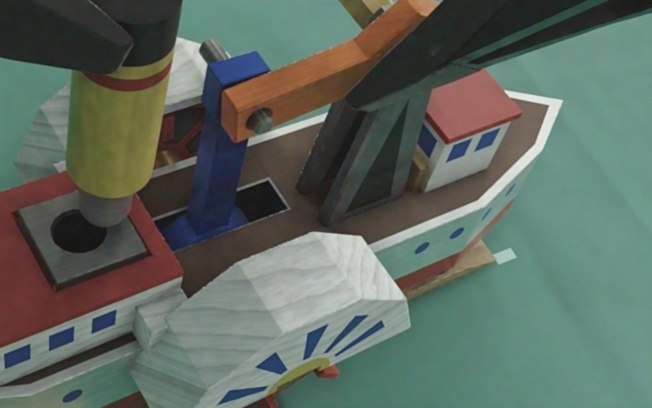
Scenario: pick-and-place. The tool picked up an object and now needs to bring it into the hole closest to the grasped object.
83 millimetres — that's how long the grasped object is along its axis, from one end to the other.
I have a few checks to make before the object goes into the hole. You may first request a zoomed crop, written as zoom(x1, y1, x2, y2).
zoom(0, 70, 230, 300)
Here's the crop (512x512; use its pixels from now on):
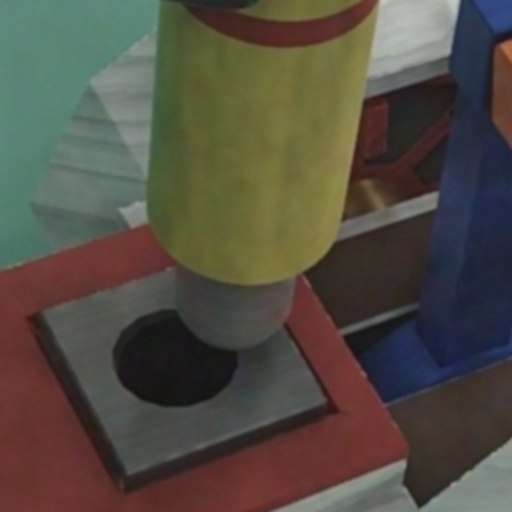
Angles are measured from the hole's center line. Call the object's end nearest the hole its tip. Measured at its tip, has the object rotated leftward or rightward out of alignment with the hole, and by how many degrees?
Leftward, 2°
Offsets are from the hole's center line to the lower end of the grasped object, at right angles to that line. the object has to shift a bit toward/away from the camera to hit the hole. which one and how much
toward, 5 mm
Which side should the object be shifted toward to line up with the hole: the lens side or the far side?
the lens side
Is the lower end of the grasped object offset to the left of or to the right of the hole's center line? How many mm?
6 mm right
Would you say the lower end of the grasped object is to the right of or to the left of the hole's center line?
Right
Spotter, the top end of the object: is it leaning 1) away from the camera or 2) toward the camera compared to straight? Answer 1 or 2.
2
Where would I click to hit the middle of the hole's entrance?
(175, 357)
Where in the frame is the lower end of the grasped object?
(231, 310)
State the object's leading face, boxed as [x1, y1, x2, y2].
[177, 267, 284, 354]
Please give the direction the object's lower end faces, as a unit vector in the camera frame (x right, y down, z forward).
[-0.24, 0.57, 0.79]
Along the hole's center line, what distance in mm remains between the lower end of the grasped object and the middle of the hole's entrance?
3 mm
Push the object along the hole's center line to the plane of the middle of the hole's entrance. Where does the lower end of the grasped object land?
(230, 324)
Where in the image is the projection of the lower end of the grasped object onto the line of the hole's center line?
(176, 343)
